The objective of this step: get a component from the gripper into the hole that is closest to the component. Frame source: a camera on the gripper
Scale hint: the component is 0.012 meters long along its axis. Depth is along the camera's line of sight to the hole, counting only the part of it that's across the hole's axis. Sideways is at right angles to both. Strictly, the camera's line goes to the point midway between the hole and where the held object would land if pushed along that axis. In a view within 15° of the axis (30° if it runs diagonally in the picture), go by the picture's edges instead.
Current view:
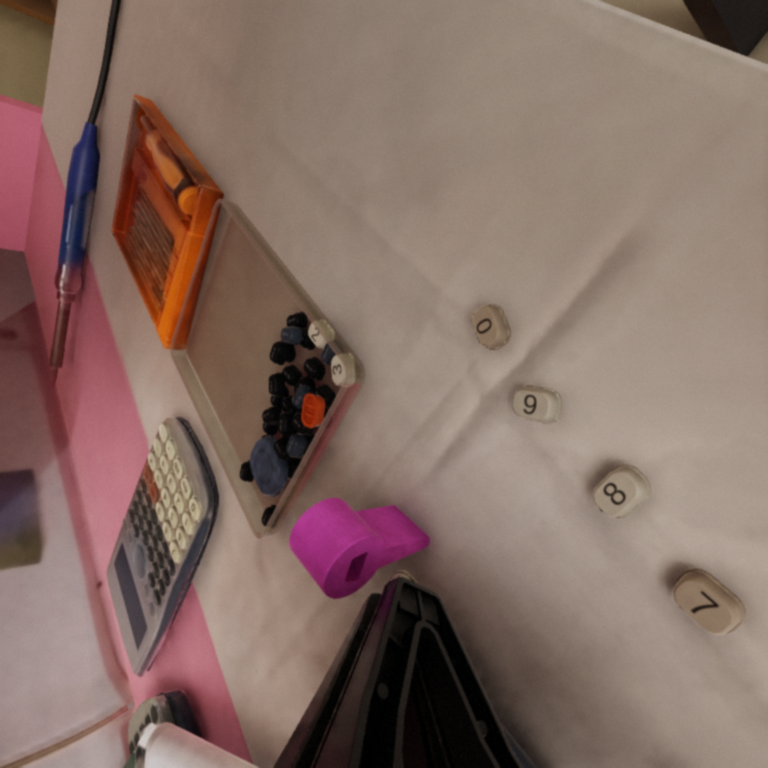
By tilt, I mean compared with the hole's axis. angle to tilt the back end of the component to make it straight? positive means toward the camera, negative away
+21°
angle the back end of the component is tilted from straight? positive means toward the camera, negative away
-21°
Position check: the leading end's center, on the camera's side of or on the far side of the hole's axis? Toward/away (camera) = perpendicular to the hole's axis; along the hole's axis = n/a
far side
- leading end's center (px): (389,577)
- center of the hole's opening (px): (355,568)
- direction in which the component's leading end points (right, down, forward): [-0.68, -0.64, 0.36]
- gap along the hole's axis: 5 mm
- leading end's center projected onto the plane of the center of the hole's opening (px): (378,565)
